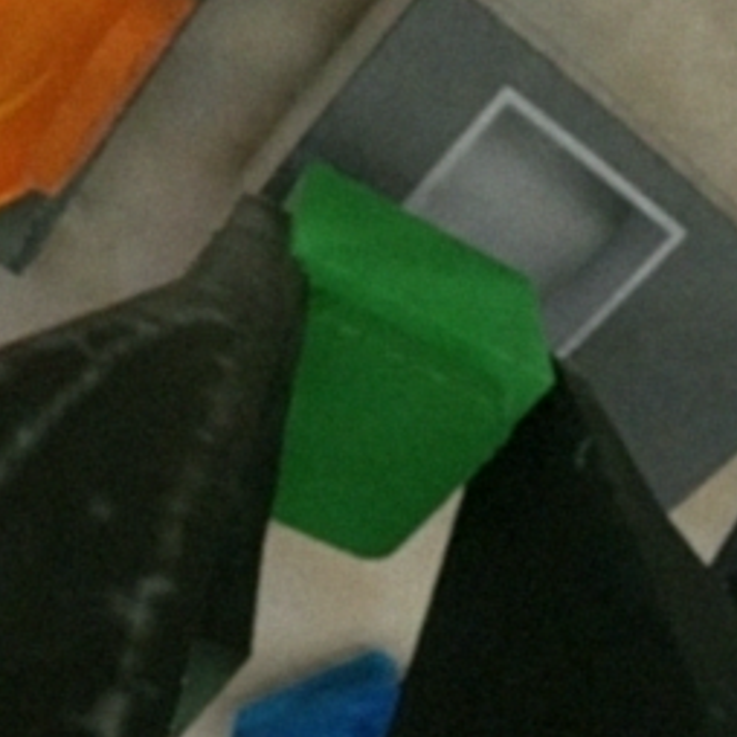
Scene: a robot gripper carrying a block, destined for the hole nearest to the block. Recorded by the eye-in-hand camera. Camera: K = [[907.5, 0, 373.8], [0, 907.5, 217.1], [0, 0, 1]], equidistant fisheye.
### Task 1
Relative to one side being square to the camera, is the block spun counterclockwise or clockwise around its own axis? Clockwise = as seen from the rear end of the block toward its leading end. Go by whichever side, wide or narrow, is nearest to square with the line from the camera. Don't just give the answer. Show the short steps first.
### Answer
Across its leading end, its midline runs from (247, 257) to (455, 368)
Square to the camera, that would run from (233, 301) to (475, 328)
So it's rolled about 26° clockwise
Answer: Clockwise

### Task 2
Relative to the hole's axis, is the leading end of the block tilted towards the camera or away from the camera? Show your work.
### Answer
Leading end at (354, 315)
20 mm back along its center line: (342, 424)
If it were straight, that would be at (345, 411)
The difference has a component of 12.4 px away from the camera
At about 7.98 px/mm, that's 12.4 / 7.98 = 1.6 mm
Its rear end leans asin(1.6 / 20) = 5° that way, so its leading end points towards the camera
Answer: Towards

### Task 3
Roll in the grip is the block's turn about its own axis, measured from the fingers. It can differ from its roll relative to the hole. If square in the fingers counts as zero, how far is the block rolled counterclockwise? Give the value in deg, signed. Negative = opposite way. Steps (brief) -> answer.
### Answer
Across its leading end, its midline runs from (247, 257) to (455, 368)
Square in the fingers, that would run from (246, 258) to (456, 367)
So it's rolled about 1° clockwise
Answer: -1

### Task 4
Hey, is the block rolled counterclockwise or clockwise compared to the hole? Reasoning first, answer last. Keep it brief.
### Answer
Across its leading end, its midline runs from (247, 257) to (455, 368)
Matched to the hole, that would run from (254, 247) to (448, 377)
So it's rolled about 6° counterclockwise
Answer: Counterclockwise
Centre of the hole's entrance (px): (514, 256)
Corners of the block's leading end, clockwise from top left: (314, 152), (532, 277), (387, 447), (190, 348)
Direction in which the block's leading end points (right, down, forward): [0.04, -0.47, 0.88]
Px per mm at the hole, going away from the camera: 6.6
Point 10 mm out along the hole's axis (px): (522, 290)
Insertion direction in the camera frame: [0.03, -0.39, 0.92]
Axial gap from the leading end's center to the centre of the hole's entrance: 16.5 mm
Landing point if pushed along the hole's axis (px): (360, 256)
